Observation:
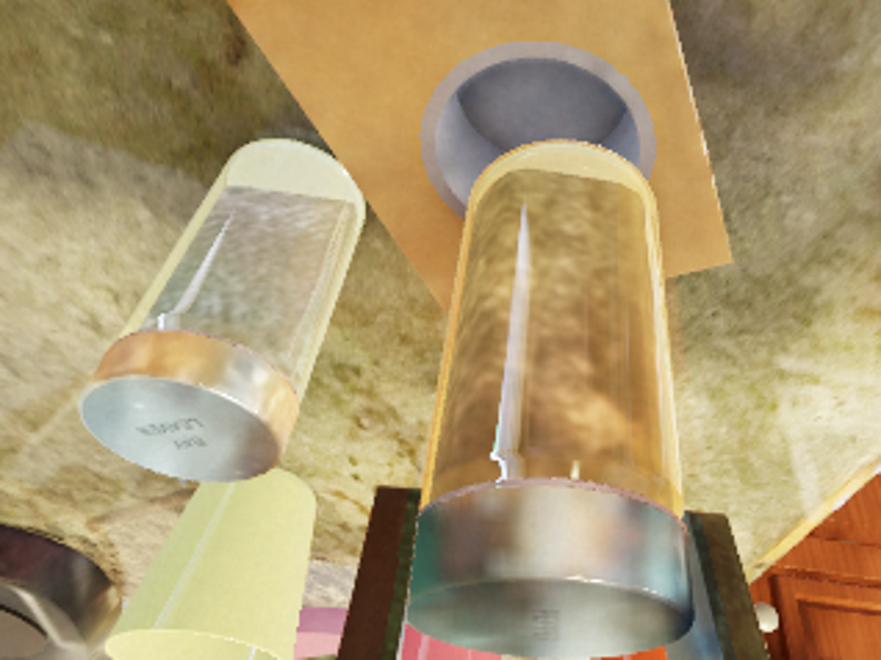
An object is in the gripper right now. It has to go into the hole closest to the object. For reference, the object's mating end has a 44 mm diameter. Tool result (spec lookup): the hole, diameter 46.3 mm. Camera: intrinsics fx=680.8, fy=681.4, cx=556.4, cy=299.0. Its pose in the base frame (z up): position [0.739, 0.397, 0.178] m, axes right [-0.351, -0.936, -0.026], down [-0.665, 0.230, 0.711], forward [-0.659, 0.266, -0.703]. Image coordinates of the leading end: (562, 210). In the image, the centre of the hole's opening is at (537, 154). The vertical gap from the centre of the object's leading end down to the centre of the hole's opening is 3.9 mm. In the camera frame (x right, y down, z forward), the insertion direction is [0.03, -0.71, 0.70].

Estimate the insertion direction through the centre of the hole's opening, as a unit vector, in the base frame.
[0.00, 0.00, -1.00]
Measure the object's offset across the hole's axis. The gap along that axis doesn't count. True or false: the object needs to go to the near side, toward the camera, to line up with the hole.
True
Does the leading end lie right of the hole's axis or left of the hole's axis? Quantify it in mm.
Right, 6.5 mm
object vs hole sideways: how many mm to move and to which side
6.5 mm, left
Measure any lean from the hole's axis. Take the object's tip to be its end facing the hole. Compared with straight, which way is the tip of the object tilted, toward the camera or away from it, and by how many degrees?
Toward the camera, 5°
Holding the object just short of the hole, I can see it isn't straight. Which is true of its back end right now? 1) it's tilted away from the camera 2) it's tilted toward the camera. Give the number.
1
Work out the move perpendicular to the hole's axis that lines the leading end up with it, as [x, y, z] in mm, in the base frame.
[13.9, 1.0, 0.0]
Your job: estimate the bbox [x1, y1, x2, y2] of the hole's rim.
[435, 57, 639, 233]
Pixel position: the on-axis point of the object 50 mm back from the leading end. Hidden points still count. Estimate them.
(555, 390)
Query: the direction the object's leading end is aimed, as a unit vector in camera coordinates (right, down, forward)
[0.03, -0.77, 0.64]
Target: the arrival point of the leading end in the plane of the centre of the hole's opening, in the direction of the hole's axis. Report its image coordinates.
(562, 200)
